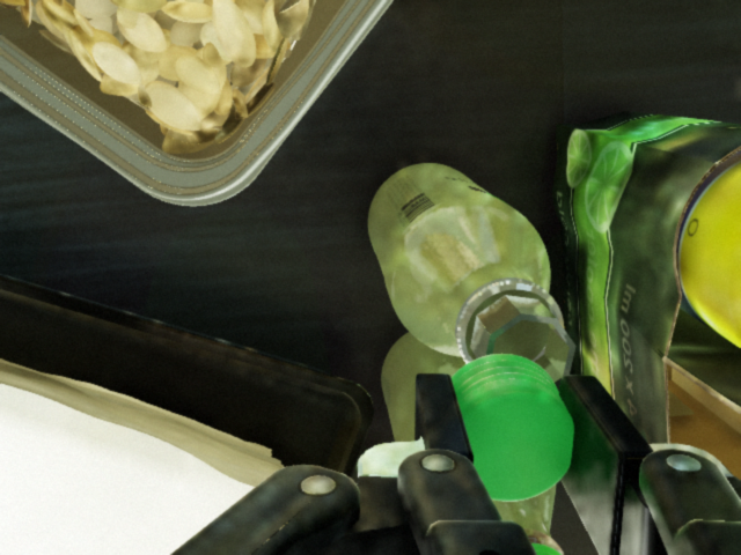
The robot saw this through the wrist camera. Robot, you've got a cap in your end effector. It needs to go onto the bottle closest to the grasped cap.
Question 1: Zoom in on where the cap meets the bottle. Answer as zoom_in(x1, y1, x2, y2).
zoom_in(400, 260, 670, 530)
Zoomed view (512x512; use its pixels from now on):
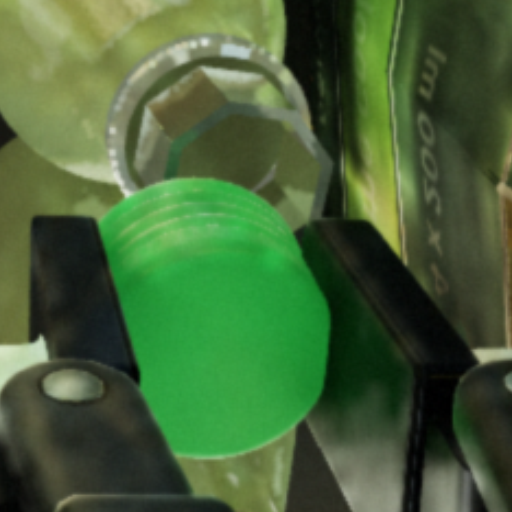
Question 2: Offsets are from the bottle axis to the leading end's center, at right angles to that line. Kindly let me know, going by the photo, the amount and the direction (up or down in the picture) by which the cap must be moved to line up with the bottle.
Up, 9.8 mm
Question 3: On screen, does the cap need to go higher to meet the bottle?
Yes
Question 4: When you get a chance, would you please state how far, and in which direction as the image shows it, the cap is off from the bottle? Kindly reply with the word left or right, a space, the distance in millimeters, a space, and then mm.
left 7.2 mm
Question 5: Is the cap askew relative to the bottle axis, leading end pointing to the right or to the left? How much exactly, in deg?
right, 3 deg
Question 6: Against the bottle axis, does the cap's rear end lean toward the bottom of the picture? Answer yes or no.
yes
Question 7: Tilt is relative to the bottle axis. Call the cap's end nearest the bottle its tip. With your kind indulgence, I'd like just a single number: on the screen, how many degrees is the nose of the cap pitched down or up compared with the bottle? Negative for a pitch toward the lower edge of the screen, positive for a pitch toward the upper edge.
+3°
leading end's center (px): (185, 276)
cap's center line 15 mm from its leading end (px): (209, 341)
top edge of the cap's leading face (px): (190, 172)
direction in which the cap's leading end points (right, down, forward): [-0.02, -0.30, 0.95]
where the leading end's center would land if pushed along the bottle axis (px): (180, 267)
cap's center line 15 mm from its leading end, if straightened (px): (217, 335)
